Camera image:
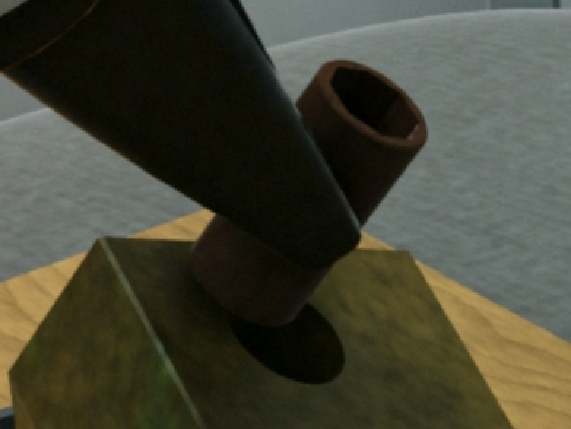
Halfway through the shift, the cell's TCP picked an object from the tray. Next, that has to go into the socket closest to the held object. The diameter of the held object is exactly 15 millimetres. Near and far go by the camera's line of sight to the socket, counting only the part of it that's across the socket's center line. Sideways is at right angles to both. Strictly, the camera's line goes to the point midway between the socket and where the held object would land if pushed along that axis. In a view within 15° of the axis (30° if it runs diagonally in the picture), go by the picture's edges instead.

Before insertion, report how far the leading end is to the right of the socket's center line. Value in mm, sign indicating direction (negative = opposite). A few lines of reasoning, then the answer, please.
Leading end at (242,282), socket at (285,333)
Gap along the axis ≈ 2.3 mm
Pushed straight in, it lands at (233,295)
Its miss has a component of 64.2 px to the left
Scale that way ≈ 8.3 px/mm
Offset = 64.2 / 8.3 = 7.7 mm
Final answer: -7.7

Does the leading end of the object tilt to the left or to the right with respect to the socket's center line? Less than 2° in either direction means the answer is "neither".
neither

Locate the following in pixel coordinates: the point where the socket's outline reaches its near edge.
(263,365)

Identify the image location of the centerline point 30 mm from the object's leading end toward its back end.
(374,102)

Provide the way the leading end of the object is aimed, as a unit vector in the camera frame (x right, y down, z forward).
[-0.54, 0.66, 0.53]

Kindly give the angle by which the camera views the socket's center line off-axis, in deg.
56°

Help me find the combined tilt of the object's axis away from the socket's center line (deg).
4°
